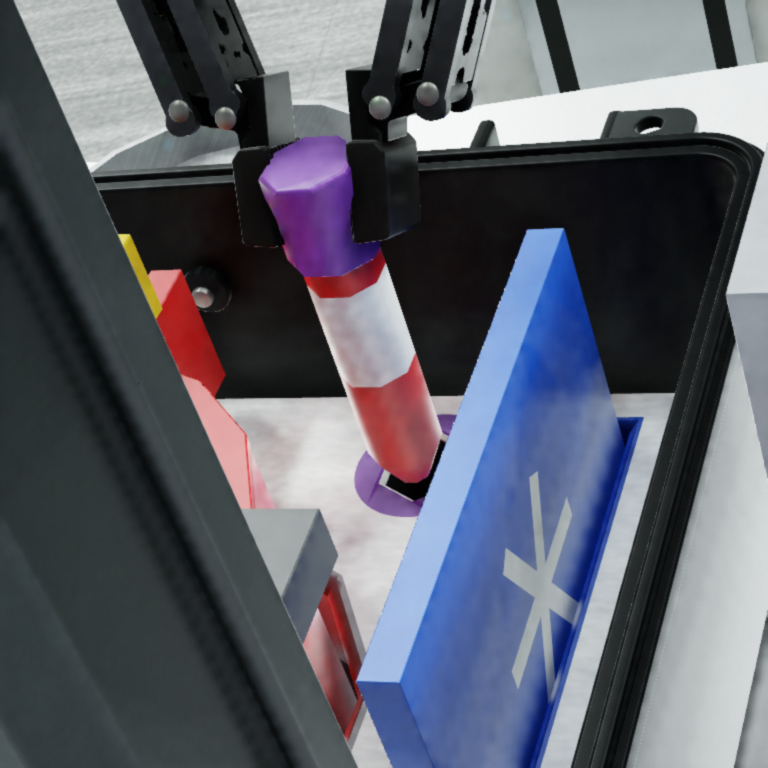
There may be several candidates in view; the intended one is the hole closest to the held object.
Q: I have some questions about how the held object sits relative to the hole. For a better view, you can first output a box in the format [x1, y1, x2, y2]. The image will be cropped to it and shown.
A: [210, 290, 570, 650]
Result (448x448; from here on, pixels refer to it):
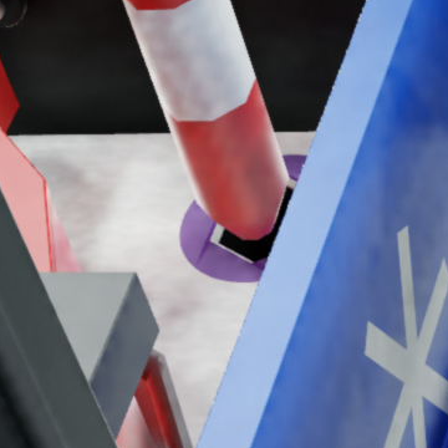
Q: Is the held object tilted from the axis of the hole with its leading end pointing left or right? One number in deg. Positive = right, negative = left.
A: -1
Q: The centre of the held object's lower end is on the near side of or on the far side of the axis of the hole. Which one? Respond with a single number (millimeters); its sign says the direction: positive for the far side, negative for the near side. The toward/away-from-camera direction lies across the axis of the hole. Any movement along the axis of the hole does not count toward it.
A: -5.1
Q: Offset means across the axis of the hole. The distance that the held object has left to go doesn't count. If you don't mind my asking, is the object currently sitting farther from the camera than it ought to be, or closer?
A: closer
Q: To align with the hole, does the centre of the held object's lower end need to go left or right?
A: right
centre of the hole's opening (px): [268, 216]
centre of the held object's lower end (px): [255, 227]
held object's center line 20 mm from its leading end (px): [226, 143]
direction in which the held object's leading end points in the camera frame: [0.26, 0.75, 0.61]
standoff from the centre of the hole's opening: 2.9 mm
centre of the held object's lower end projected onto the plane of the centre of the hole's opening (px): [260, 239]
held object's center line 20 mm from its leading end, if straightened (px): [225, 143]
